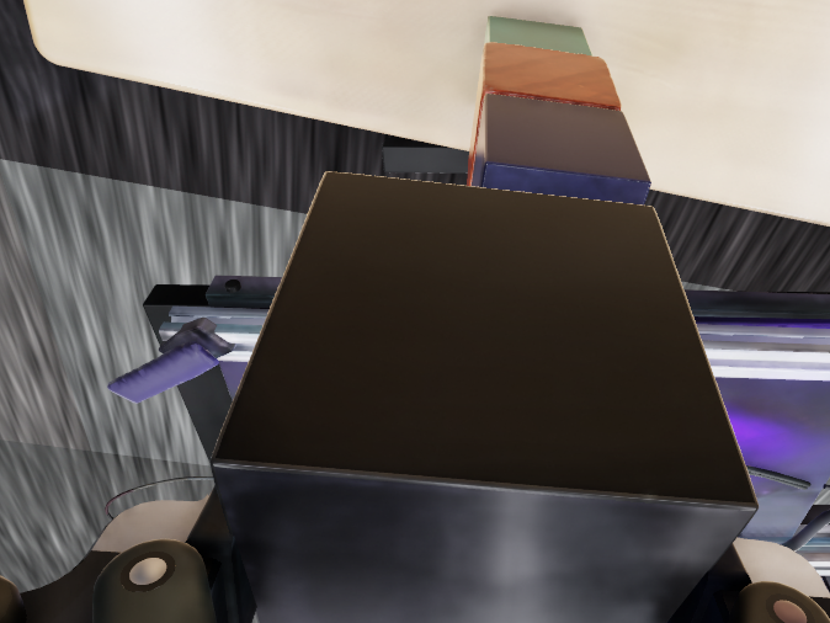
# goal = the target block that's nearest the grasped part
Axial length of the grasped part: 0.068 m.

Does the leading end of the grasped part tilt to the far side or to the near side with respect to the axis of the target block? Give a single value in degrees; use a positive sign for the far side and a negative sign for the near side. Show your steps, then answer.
If it were straight, the grasped part would be seen about 41° from end-on
It's seen about 41° from end-on
Its back end leans 41 - 41 = 0°
Final answer: 0
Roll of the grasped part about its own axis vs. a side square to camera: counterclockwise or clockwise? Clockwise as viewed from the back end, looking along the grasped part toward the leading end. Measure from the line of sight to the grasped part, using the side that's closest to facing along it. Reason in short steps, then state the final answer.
Across its leading end, its midline runs from [331, 298] to [612, 324]
Square to the camera, that would run from [332, 308] to [615, 314]
So it's rolled about 6° clockwise
Final answer: Clockwise
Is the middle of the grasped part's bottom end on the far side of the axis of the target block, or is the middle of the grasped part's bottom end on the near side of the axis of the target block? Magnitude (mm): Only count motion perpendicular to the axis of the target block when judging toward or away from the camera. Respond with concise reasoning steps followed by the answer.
Leading end at [473, 311], target block at [550, 244]
Gap along the axis ≈ 52.6 mm
Pushed straight on, it lands at [475, 195]
Its miss has a component of 54.2 px to the near side
Scale that way ≈ 2.82 px/mm
Offset = 54.2 / 2.82 = 19.2 mm
Final answer: 19.2 mm to the near side
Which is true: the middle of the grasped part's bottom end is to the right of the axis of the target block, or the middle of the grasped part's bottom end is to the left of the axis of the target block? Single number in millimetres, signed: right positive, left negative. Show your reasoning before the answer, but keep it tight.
Leading end at [473, 311], target block at [550, 244]
Gap along the axis ≈ 52.6 mm
Pushed straight on, it lands at [475, 195]
Its miss has a component of 71.5 px left
Scale that way ≈ 3.3 px/mm
Offset = 71.5 / 3.3 = 21.7 mm
Final answer: -21.7
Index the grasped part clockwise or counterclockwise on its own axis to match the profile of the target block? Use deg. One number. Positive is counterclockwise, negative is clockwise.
0
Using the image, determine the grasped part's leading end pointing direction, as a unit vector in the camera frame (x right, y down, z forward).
[0.02, -0.68, 0.73]
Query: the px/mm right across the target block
3.2
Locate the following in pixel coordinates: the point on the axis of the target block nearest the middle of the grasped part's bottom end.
[567, 364]
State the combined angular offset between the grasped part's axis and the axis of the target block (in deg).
1
